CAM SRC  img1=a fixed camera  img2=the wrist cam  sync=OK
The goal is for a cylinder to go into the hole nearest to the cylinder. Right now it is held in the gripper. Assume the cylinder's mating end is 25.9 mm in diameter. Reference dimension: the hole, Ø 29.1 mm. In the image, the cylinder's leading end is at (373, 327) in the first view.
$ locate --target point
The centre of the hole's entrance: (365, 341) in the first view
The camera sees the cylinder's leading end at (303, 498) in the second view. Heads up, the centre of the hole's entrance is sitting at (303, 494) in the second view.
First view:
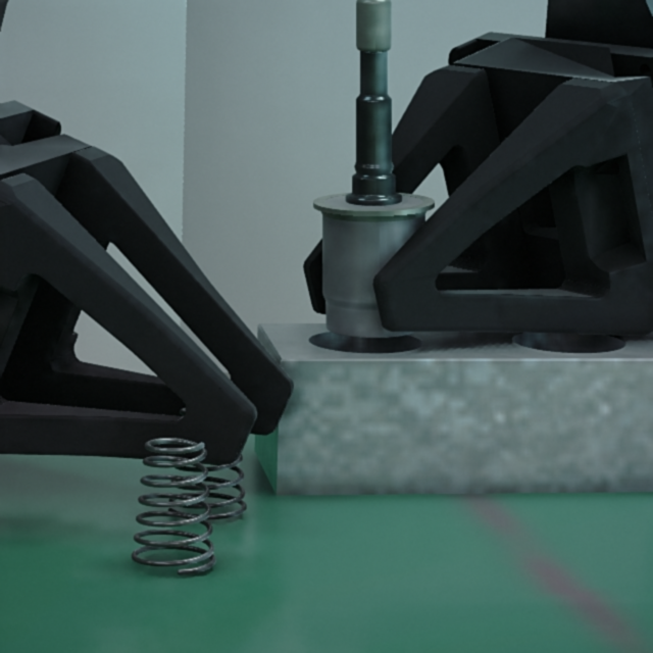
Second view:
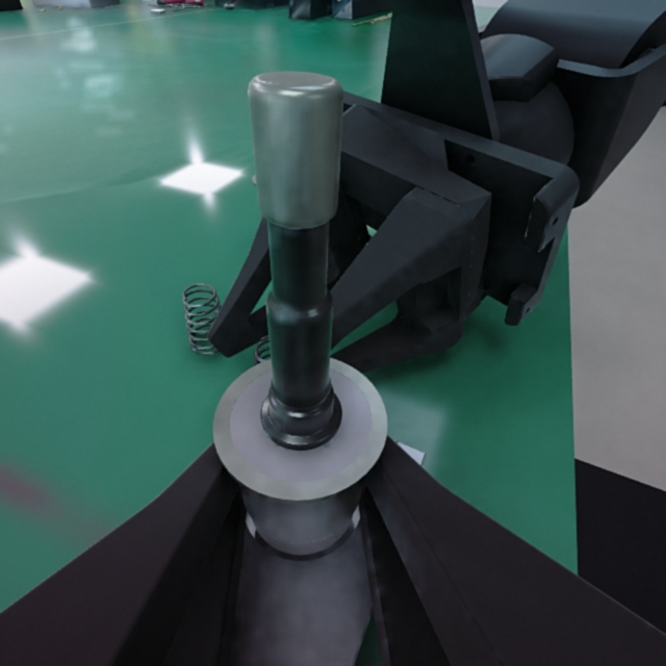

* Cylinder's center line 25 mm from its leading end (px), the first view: (373, 231)
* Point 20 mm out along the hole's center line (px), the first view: (368, 264)
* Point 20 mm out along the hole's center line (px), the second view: (301, 453)
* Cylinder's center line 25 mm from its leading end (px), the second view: (302, 438)
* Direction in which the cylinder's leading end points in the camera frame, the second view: [-0.04, 0.74, 0.67]
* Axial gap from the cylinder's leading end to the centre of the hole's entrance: 3.3 mm
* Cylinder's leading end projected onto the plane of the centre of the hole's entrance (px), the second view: (303, 504)
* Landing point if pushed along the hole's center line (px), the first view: (373, 340)
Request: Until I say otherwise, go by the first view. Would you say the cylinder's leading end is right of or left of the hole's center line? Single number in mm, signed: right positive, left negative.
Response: 1.9
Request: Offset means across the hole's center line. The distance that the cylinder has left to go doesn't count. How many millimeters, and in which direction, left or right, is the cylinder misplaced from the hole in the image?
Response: 1.9 mm, right
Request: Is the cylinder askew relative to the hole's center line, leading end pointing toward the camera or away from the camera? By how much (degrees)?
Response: 1° away
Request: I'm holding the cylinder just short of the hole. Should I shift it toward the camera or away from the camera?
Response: I should shift it toward the camera.
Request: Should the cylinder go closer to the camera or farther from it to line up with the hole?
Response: Closer
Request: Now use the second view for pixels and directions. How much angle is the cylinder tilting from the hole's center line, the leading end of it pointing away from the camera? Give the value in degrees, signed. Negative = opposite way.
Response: -2
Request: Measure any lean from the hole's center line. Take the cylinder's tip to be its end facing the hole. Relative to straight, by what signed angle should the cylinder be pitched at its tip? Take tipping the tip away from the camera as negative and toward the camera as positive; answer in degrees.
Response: -2°
